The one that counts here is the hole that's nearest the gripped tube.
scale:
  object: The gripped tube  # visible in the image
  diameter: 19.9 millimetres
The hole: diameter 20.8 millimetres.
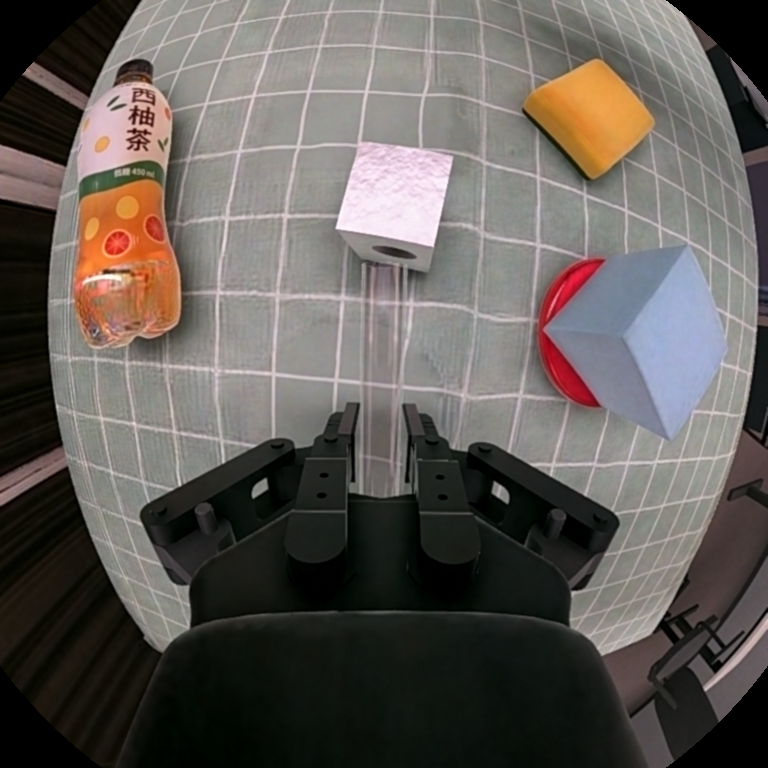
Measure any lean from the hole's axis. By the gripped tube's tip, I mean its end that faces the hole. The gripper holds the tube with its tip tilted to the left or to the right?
The tip is tilted to the left.

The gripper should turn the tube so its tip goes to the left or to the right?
So the tip goes to the right.

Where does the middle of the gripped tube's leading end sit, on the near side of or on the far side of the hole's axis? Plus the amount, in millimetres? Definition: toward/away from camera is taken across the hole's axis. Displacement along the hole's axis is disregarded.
Unclear from this view: probably between 4 mm to the near side and 7 mm to the far side. A closer look or another angle would help.

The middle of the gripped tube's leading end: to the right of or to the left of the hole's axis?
left

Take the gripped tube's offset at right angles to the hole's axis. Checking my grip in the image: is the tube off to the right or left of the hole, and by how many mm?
Left, 3 mm

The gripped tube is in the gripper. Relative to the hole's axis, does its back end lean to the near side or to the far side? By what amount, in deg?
far side, 0.9 degrees

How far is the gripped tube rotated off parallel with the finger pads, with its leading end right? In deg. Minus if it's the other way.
0.0
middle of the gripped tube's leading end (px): (384, 264)
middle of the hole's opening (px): (394, 252)
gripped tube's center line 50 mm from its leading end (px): (381, 375)
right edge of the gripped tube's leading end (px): (407, 265)
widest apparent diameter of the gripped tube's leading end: 45 px
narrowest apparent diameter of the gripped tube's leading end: 6 px
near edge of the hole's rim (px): (395, 247)
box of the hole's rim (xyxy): [371, 245, 416, 259]
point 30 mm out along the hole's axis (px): (379, 316)
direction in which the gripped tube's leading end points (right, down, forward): [0.03, -0.98, -0.22]
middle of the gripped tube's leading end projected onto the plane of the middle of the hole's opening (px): (388, 250)
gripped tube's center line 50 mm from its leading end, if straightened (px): (360, 373)
